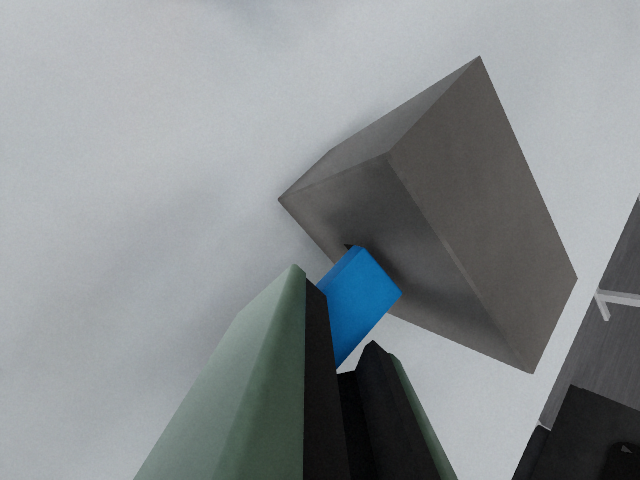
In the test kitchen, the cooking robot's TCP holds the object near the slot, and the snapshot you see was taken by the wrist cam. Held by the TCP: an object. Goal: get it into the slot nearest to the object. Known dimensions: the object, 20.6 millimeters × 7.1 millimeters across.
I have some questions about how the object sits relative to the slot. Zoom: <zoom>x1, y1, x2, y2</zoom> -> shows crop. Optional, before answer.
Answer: <zoom>290, 180, 480, 370</zoom>
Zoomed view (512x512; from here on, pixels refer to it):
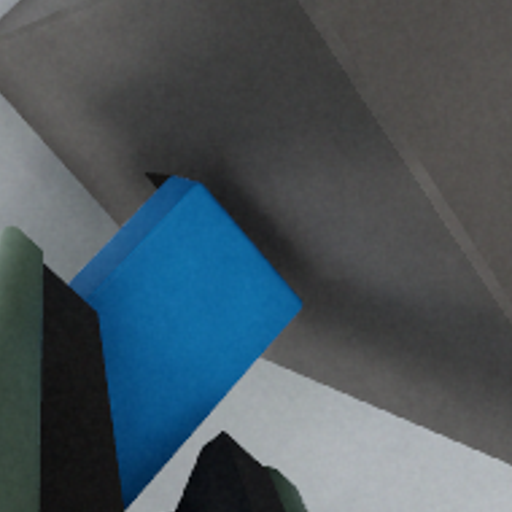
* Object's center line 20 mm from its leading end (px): (120, 368)
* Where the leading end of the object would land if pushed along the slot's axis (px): (257, 216)
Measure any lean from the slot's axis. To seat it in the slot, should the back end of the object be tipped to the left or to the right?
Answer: right
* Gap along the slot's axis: 4 mm
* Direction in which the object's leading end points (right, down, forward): [0.69, -0.70, 0.17]
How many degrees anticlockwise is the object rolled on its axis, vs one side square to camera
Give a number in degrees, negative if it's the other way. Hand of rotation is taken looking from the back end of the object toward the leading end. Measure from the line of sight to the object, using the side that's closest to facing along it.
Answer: -31
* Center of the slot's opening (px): (206, 230)
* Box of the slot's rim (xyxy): [143, 172, 271, 288]
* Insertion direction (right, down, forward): [0.65, -0.70, 0.29]
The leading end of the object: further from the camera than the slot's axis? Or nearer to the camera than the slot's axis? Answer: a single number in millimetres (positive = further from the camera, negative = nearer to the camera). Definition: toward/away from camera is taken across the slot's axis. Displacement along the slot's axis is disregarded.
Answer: -15
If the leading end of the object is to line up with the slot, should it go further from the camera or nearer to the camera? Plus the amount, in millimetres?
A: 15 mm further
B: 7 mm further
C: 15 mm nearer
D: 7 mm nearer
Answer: A
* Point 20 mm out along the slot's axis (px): (115, 343)
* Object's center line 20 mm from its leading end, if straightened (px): (130, 376)
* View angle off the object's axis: 76°
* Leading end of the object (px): (239, 238)
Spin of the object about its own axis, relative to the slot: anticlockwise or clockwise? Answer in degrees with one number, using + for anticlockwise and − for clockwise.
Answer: 2
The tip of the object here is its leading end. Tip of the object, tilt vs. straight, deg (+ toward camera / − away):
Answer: 7°
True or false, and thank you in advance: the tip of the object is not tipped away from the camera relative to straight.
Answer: True
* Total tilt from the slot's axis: 8°
